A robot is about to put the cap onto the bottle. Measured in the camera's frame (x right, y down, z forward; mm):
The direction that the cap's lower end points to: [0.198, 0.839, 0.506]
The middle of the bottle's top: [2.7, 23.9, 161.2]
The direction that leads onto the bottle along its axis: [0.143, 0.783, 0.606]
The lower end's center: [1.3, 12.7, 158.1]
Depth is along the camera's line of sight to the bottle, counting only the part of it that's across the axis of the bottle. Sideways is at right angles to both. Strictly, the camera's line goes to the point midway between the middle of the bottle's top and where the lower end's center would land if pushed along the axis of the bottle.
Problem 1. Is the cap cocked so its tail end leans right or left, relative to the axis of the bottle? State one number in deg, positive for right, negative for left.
-2

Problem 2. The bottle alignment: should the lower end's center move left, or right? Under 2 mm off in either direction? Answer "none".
none

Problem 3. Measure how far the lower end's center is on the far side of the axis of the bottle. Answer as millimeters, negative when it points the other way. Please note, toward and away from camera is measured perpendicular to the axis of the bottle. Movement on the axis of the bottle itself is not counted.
4.4

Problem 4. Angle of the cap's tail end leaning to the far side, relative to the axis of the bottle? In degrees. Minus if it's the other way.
7
